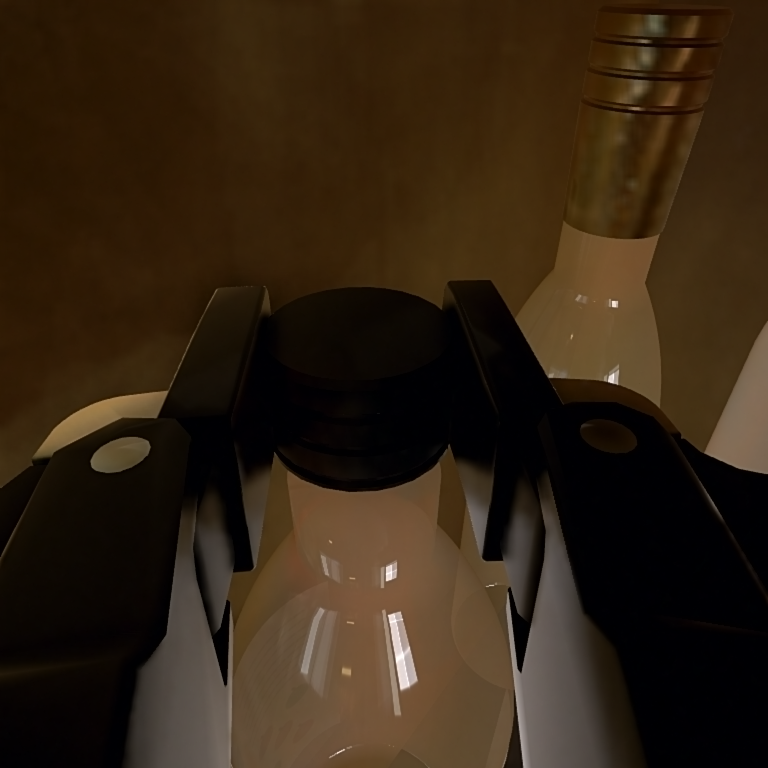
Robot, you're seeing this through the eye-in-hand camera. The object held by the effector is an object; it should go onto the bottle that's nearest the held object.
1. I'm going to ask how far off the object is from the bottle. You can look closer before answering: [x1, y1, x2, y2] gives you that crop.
[190, 260, 530, 600]
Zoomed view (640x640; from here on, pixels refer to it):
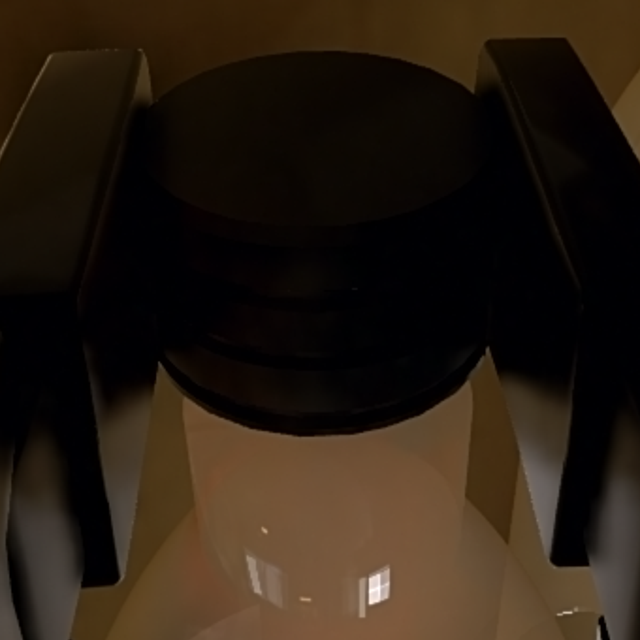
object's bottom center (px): (322, 316)
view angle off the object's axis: 51 deg
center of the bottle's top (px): (328, 394)
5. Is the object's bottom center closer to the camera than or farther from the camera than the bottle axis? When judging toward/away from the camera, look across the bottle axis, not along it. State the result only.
farther
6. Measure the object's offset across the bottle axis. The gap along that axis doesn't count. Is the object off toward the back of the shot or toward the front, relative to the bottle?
Toward the back
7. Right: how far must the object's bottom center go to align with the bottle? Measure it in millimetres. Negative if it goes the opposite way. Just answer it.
0
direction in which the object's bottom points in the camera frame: [0.00, 0.82, 0.57]
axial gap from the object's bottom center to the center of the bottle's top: 5 mm
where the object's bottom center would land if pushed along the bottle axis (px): (323, 357)
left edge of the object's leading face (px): (151, 321)
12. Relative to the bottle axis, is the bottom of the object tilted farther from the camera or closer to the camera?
closer
